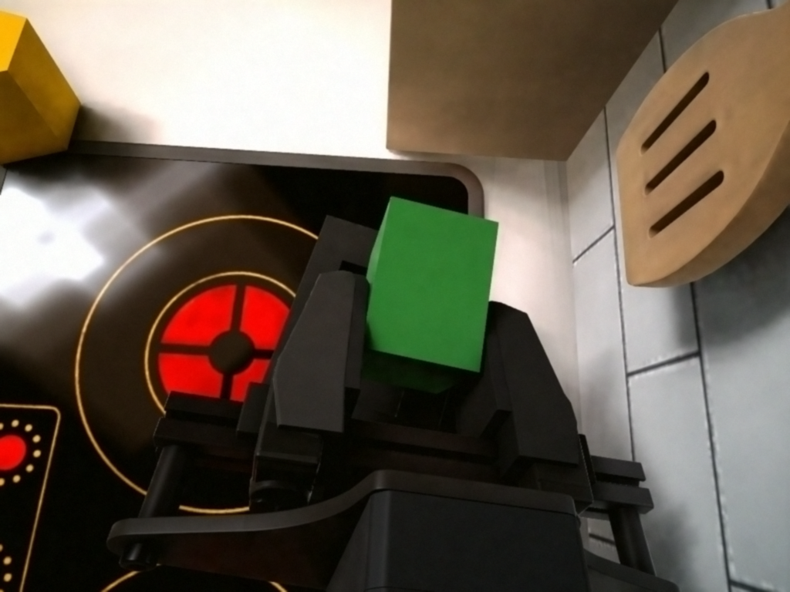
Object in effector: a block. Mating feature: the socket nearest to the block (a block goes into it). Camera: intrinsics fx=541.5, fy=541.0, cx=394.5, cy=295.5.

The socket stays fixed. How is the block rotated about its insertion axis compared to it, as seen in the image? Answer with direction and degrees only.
counterclockwise 7 degrees
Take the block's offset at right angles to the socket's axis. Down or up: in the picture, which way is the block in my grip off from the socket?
up
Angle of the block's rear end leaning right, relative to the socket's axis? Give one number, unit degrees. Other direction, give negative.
6
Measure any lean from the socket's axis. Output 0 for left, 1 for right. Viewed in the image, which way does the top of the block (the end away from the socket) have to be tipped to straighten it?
0
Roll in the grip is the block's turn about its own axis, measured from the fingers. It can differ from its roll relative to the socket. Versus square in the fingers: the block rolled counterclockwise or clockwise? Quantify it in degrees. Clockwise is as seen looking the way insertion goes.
clockwise, 3°
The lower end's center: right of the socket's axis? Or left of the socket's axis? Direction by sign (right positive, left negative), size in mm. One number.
10.1
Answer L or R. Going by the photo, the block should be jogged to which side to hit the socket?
L
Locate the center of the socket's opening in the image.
(368, 335)
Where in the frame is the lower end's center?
(402, 322)
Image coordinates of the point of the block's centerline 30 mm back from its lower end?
(425, 292)
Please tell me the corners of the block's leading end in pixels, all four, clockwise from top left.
(370, 255), (455, 274), (437, 394), (345, 375)
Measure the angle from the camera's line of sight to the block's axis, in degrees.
18°
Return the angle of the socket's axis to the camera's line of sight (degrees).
13°
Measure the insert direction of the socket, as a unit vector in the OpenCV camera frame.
[-0.06, 0.29, 0.95]
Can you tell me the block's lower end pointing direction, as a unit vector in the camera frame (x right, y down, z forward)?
[-0.17, 0.29, 0.94]
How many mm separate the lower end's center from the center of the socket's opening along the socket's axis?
Can't tell exactly from nearly end-on: probably 0 to 12 mm. A side view would settle it.
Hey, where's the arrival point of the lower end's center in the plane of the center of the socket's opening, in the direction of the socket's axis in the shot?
(401, 326)
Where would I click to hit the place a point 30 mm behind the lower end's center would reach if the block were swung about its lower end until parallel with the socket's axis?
(411, 291)
